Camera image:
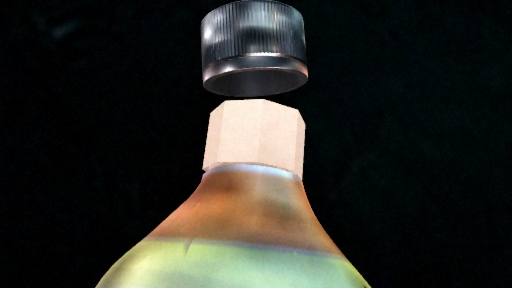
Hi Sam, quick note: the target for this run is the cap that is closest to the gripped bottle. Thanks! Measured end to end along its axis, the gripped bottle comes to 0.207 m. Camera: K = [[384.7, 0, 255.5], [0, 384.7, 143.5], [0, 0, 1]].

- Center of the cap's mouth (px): (255, 83)
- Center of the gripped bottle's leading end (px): (258, 118)
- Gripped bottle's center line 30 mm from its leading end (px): (246, 234)
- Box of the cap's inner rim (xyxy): [211, 70, 300, 94]
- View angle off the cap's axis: 74.8°
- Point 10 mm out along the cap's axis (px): (257, 116)
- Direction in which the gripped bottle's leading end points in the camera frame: [0.10, -0.95, 0.30]
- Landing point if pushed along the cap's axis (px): (255, 72)
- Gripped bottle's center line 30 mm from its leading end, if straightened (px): (265, 234)

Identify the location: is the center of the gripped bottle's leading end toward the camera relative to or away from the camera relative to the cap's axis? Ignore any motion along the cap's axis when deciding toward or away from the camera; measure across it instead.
Toward

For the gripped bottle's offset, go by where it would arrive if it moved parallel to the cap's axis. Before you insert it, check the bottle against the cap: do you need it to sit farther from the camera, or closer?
Farther

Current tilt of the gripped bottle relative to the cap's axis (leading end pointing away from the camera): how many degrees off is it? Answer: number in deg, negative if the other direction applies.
11.7

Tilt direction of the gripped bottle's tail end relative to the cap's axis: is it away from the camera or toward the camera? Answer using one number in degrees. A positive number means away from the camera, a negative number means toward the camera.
-11.7

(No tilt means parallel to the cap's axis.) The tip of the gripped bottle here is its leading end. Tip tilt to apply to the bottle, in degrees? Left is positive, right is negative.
+8.7°

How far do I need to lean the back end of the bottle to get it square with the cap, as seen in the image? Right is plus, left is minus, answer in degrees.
8.7°
